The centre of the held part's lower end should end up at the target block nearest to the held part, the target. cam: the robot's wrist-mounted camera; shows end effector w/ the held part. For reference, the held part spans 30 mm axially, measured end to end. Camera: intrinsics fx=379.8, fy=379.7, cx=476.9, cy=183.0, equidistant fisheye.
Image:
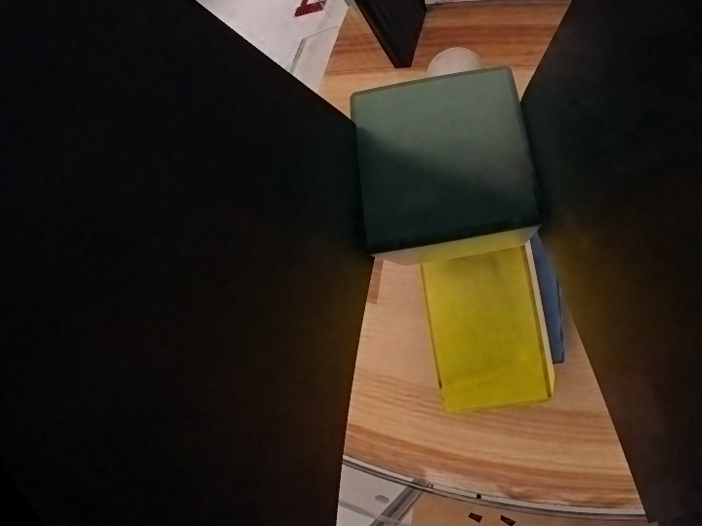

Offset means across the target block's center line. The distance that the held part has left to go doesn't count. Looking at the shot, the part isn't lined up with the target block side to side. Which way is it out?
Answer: Left
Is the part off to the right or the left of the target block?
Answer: It's off to the left.
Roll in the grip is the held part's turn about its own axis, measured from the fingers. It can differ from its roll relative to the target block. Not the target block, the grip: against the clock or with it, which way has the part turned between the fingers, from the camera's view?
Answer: against
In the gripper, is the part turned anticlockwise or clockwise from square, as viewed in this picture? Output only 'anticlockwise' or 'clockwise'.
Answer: anticlockwise
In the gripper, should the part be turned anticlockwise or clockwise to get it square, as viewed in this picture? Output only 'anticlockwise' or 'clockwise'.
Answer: clockwise
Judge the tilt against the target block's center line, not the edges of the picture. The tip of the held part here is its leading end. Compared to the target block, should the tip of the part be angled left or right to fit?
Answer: Right.
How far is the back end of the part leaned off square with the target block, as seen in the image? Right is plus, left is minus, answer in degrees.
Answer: 11°
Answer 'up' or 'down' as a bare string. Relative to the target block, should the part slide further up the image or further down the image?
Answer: down
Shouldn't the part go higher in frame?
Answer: No
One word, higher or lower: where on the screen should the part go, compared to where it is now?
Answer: lower
